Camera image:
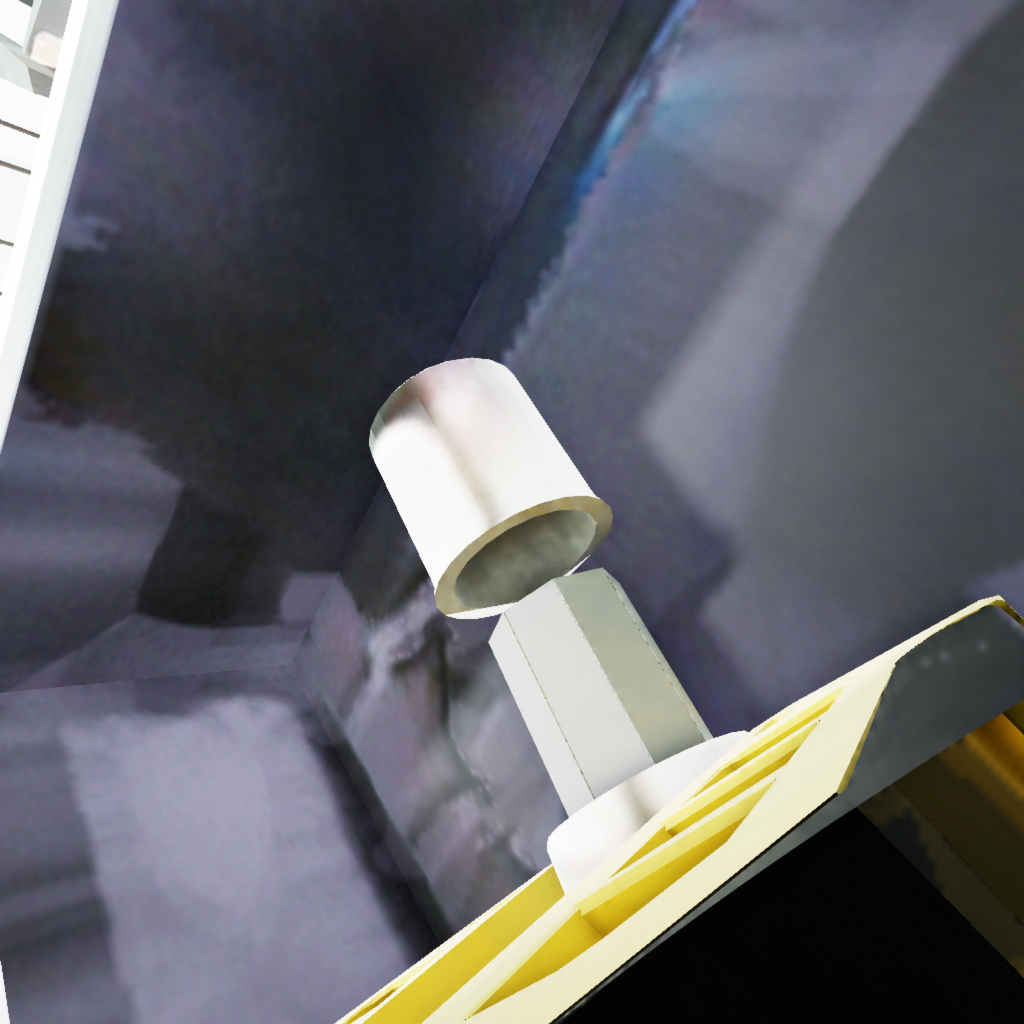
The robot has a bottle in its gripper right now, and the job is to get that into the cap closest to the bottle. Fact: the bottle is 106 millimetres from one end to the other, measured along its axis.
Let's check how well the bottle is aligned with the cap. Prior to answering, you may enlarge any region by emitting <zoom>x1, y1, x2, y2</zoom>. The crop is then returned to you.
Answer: <zoom>350, 420, 780, 850</zoom>
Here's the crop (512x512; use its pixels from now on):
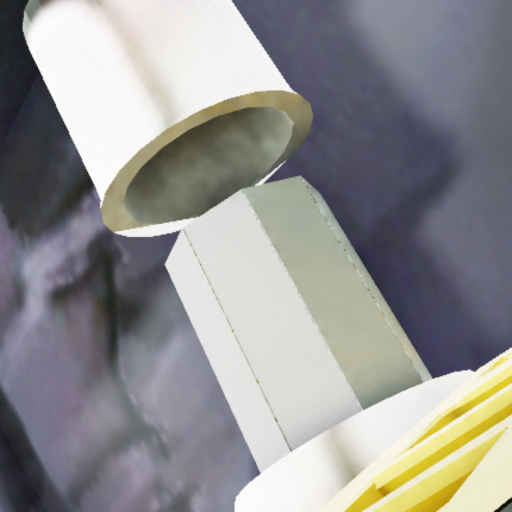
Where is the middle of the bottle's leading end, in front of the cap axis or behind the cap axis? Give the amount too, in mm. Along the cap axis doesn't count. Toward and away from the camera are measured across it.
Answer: 4.5 mm behind
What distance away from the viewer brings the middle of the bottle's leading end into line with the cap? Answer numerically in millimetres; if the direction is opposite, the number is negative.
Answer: -4.5
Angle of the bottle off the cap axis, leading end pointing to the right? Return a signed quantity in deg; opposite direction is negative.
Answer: 1
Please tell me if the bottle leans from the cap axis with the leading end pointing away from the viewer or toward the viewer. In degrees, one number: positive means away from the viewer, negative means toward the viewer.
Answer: 3
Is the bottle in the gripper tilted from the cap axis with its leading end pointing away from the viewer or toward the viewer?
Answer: Away
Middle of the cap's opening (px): (210, 168)
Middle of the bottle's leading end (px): (243, 227)
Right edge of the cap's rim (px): (292, 121)
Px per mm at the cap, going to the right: 10.0
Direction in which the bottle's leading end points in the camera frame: [-0.41, -0.74, 0.53]
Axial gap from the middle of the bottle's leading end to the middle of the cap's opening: 5.5 mm
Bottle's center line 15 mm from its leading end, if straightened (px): (320, 361)
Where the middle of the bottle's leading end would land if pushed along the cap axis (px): (218, 184)
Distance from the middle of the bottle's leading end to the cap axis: 4.5 mm
